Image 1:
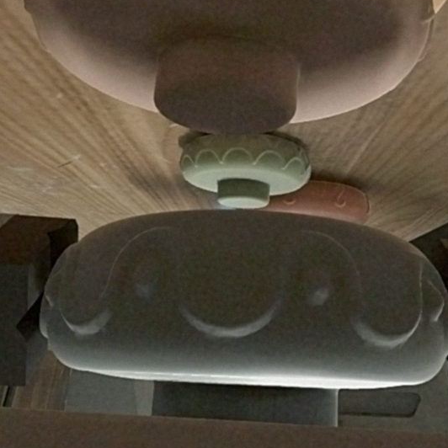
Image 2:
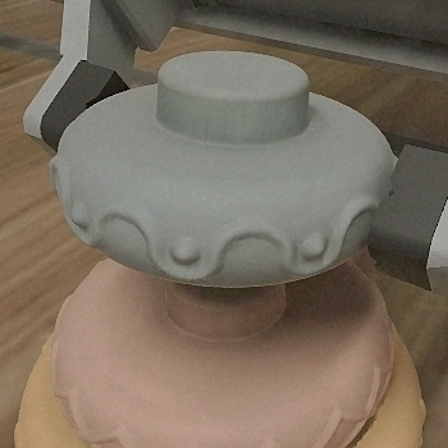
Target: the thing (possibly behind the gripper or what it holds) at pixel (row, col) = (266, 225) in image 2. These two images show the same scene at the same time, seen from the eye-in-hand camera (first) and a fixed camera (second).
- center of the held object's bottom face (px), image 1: (252, 250)
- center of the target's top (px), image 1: (224, 114)
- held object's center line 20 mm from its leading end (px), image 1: (245, 400)
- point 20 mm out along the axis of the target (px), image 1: (213, 234)
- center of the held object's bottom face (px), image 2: (229, 206)
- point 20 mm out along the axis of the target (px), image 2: (223, 187)
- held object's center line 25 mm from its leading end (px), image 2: (234, 78)
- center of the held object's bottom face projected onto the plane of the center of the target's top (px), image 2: (230, 295)
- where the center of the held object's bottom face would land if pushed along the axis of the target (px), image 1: (259, 129)
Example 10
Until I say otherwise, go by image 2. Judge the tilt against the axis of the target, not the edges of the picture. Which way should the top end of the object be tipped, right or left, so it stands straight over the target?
It should be tipped left.
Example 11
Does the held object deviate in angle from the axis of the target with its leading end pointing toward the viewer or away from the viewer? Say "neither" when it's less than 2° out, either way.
toward
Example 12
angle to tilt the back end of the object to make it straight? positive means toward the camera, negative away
+4°
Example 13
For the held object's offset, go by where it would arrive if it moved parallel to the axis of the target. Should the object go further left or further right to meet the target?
left
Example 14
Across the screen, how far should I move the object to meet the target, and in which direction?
1 mm to the left
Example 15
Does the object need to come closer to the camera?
No.
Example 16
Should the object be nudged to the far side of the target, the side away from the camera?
Yes
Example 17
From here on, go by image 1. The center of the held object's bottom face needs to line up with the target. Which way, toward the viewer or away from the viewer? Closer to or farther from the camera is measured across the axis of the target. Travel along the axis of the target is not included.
toward
